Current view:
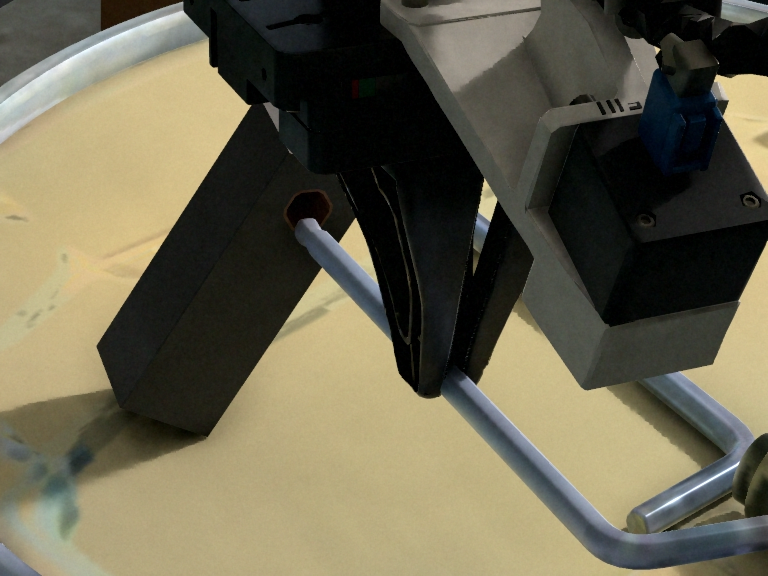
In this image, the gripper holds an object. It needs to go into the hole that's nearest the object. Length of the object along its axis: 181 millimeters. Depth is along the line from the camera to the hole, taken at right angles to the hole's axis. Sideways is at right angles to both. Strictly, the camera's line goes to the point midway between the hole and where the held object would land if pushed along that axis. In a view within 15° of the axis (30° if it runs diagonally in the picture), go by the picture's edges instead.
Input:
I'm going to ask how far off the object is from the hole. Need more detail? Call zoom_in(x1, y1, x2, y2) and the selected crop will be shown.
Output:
zoom_in(250, 180, 390, 320)
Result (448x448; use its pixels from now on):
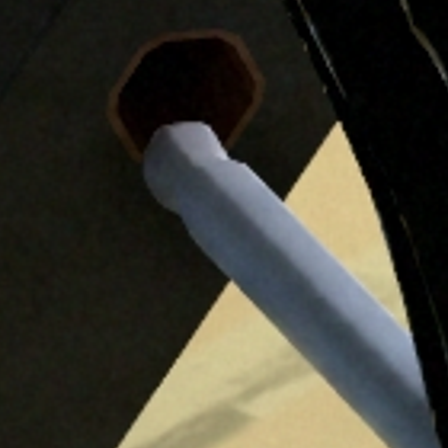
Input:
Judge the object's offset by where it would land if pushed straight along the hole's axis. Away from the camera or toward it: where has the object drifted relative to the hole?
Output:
Away from it
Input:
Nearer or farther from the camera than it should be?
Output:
farther
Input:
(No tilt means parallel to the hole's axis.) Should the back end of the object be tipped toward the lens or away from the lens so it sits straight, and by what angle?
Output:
Away from the lens, 7°
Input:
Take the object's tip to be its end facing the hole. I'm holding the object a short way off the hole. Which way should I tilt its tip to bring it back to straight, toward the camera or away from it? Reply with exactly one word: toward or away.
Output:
toward
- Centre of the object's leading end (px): (171, 151)
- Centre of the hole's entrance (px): (185, 98)
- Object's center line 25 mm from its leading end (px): (288, 273)
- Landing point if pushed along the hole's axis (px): (162, 135)
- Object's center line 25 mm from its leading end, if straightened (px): (261, 323)
